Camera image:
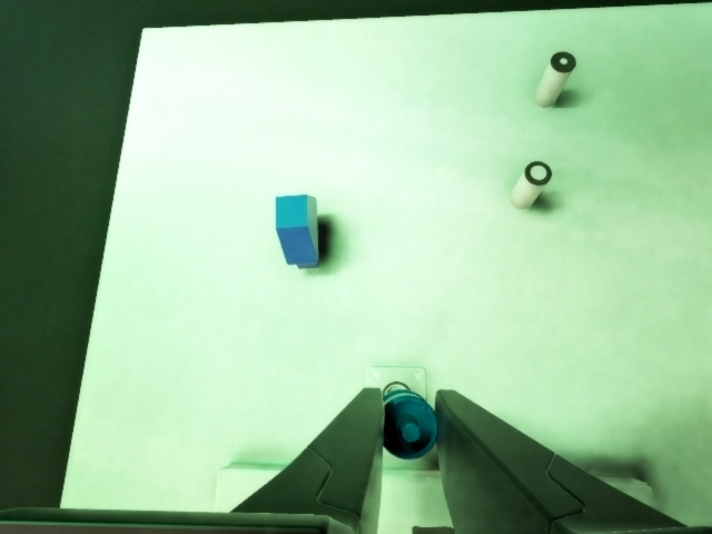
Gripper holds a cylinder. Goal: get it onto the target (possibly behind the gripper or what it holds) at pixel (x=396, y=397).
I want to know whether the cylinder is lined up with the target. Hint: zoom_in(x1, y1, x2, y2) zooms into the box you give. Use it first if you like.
zoom_in(340, 350, 460, 470)
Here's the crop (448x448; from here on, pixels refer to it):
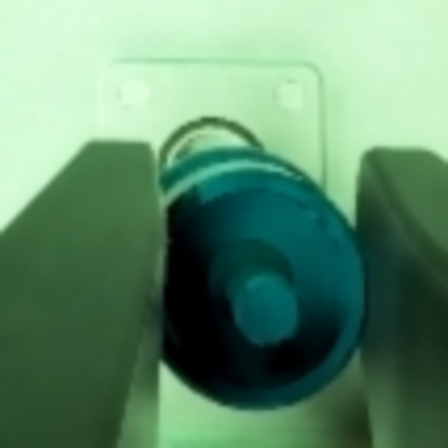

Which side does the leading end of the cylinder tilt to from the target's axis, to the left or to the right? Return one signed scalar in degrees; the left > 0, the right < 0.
4

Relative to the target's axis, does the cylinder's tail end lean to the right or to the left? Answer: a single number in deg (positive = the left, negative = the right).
-4

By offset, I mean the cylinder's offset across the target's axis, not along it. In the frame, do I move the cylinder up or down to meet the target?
up

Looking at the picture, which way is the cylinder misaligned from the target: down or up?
Down

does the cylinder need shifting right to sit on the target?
no

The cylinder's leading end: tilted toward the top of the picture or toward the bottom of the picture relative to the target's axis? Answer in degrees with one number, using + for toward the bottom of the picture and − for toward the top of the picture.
-4

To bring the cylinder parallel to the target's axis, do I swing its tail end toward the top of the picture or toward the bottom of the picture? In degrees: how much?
4° up
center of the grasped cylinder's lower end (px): (232, 256)
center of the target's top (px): (212, 177)
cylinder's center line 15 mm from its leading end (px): (255, 289)
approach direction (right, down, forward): [0.08, 0.26, 0.96]
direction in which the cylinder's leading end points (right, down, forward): [0.01, 0.20, 0.98]

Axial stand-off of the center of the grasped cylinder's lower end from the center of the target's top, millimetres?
Unclear from nearly end-on: about 0 to 10 mm. A look from the side would settle it.
